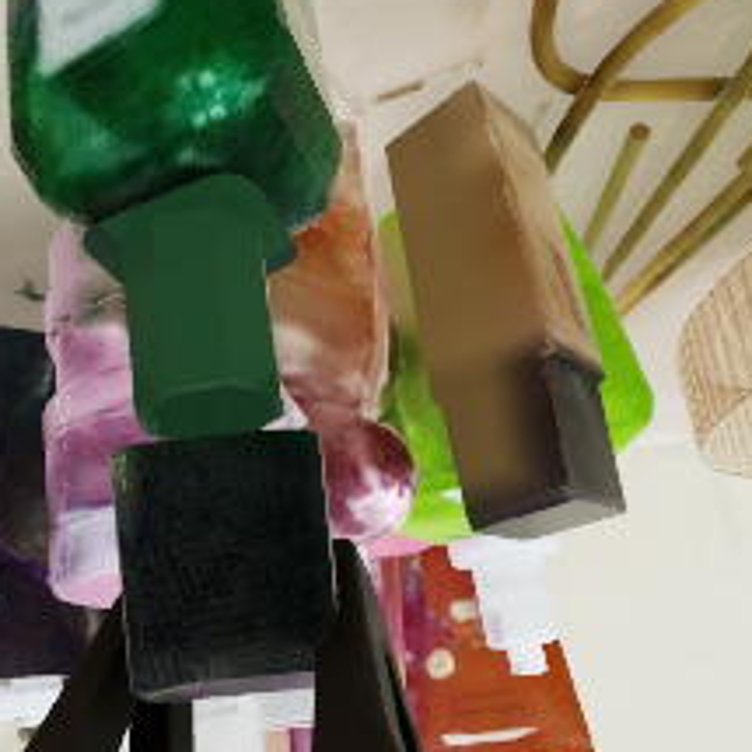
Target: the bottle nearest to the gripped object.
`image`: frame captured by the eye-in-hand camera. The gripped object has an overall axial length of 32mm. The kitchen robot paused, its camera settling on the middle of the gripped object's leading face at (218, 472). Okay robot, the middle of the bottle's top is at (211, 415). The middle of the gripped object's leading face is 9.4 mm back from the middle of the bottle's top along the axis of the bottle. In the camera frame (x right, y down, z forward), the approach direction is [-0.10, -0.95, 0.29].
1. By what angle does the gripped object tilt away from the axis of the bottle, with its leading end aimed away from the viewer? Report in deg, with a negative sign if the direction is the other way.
+1
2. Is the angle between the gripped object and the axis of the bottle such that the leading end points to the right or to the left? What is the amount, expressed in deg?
1° right
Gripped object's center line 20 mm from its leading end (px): (230, 602)
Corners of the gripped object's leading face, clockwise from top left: (101, 446), (325, 423), (312, 492), (133, 511)
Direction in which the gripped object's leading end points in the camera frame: [-0.09, -0.95, 0.30]
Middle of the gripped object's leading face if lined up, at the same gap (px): (218, 472)
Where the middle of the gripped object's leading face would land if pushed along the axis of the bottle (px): (211, 415)
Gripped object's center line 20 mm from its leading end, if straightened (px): (232, 602)
